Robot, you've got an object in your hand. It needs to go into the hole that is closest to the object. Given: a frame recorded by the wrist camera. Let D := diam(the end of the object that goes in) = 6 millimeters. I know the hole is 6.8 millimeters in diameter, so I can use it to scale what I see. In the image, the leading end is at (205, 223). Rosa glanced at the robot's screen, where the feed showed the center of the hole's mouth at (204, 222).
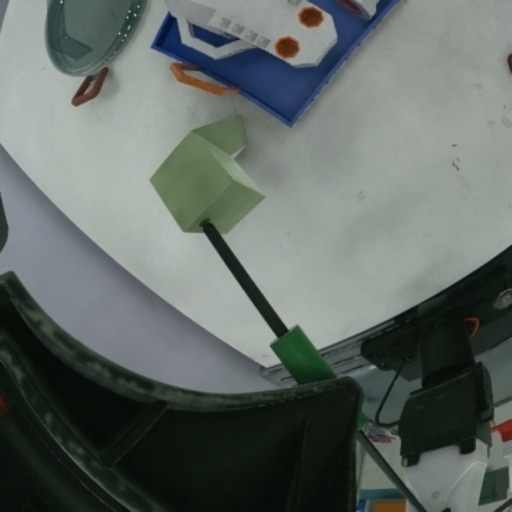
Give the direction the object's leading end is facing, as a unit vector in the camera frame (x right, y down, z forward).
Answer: [-0.58, -0.79, 0.23]
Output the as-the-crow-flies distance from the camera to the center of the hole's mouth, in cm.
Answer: 12.3 cm
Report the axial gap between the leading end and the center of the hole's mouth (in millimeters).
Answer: 2.0 mm
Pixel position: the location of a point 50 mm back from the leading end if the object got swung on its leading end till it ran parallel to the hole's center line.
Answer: (269, 310)
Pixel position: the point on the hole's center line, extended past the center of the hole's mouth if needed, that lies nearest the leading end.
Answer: (207, 225)
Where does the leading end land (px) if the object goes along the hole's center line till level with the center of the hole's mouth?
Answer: (203, 220)
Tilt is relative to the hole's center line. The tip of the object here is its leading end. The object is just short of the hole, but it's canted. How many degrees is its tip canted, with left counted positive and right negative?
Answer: -1.6°
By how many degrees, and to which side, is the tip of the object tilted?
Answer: 1.6° to the right
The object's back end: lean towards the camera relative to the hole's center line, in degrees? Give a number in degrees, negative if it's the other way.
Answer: 2.7
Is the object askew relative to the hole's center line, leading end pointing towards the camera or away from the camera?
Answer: away
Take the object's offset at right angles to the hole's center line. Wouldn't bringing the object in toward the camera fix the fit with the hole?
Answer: No
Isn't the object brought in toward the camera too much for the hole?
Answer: Yes
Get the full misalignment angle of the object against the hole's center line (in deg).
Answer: 3.1°
